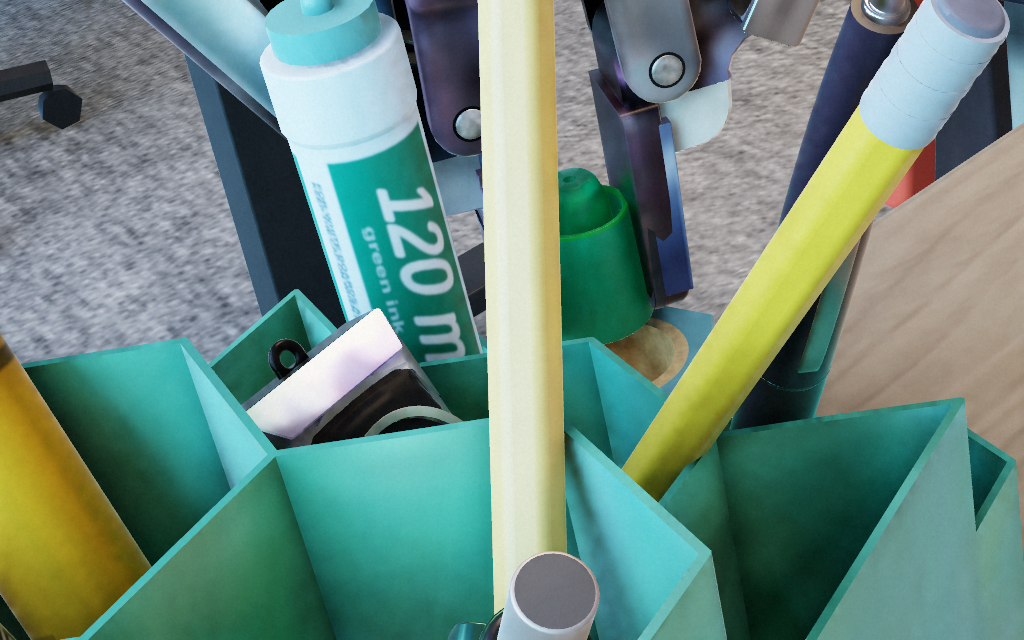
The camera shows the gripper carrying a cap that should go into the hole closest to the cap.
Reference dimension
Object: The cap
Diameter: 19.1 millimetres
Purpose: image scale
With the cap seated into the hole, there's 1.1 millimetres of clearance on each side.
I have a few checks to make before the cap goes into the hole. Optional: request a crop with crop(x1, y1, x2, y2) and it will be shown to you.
crop(460, 130, 770, 440)
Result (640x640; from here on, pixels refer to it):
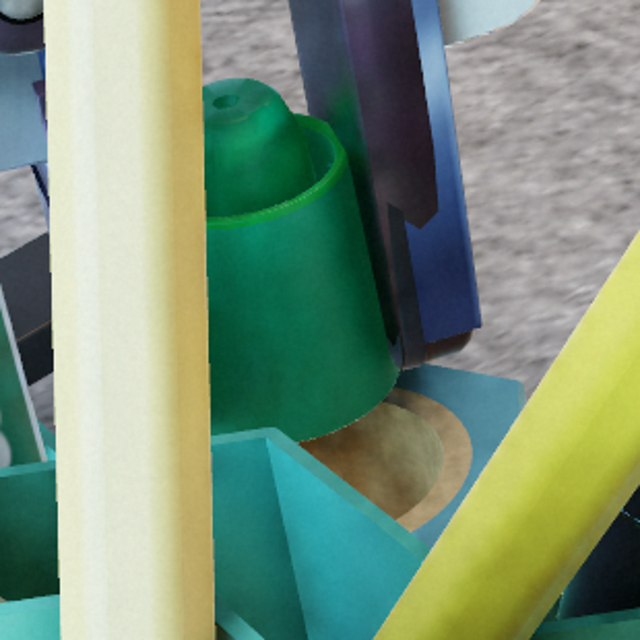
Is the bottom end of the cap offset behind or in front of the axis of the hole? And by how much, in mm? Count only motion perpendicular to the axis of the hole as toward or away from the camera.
Behind, 10 mm
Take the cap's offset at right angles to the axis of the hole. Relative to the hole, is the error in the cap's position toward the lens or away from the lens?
Away from the lens
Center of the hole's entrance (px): (313, 472)
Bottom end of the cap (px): (286, 381)
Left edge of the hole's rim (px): (184, 498)
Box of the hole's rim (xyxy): [183, 398, 443, 550]
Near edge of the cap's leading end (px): (299, 444)
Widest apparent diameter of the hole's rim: 263 px
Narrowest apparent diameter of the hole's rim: 144 px
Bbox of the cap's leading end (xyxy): [172, 317, 401, 448]
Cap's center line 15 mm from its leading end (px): (253, 227)
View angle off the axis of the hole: 57 degrees
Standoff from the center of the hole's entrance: 3 mm
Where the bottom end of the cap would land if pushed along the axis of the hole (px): (292, 411)
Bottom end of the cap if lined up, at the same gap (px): (306, 442)
